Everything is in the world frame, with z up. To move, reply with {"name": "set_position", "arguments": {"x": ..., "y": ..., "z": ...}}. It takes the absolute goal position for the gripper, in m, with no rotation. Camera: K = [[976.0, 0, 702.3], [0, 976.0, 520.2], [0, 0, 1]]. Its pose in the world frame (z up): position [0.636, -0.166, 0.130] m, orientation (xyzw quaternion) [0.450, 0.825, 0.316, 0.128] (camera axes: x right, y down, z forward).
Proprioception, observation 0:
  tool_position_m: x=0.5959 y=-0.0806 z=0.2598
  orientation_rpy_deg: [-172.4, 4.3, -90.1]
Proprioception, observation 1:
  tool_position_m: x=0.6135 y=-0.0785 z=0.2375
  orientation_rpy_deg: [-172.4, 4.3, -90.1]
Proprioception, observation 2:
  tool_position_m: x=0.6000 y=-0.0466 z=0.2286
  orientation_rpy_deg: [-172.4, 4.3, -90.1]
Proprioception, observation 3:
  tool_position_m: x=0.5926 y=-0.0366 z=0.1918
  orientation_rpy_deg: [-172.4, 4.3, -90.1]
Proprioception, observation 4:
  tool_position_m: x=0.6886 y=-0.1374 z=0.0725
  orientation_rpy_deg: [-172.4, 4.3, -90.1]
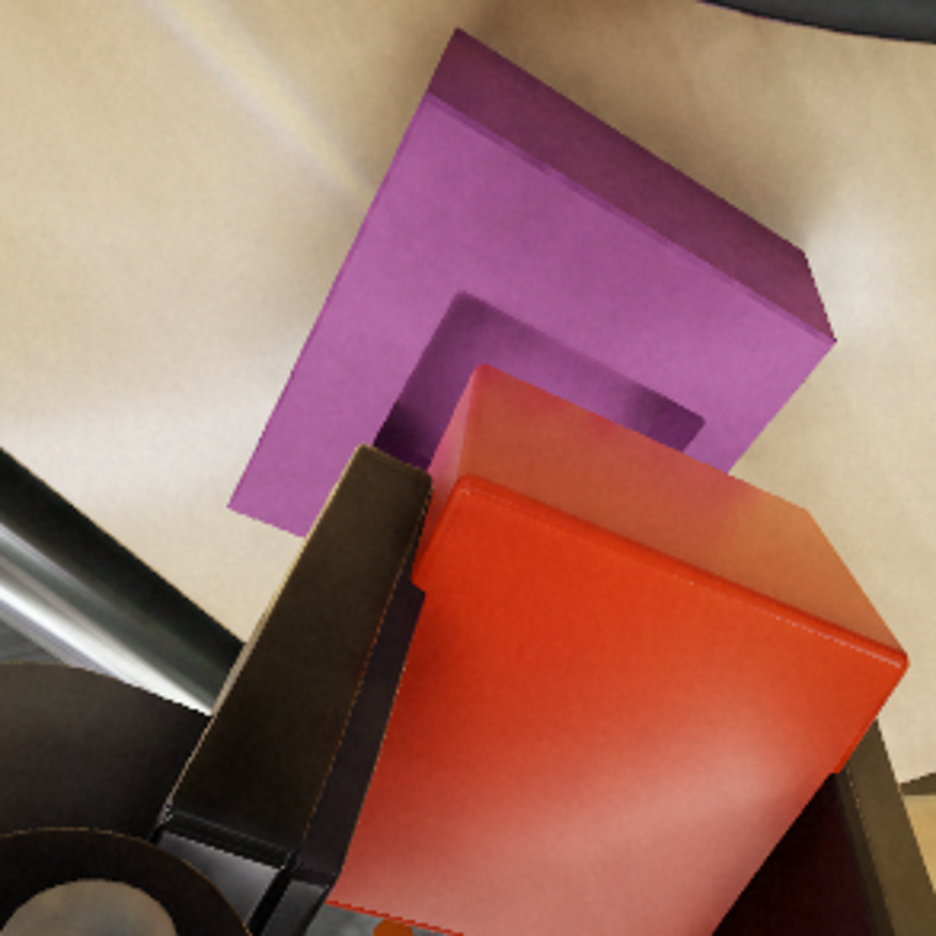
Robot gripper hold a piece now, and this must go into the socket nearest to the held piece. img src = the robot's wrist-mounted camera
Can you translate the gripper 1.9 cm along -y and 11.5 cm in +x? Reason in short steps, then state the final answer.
Now at x=0.6886 y=-0.1374 z=0.0725
Move by x=0.1150 y=-0.0190 z=0.0000
x: 0.6886 + 0.1150 = 0.8036
y: -0.1374 - 0.0190 = -0.1564
z: 0.0725 + 0.0000 = 0.0725
Final answer: {"name": "set_position", "arguments": {"x": 0.8036, "y": -0.1564, "z": 0.0725}}
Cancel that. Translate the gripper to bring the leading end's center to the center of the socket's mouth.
{"name": "set_position", "arguments": {"x": 0.7020, "y": -0.1383, "z": 0.0361}}
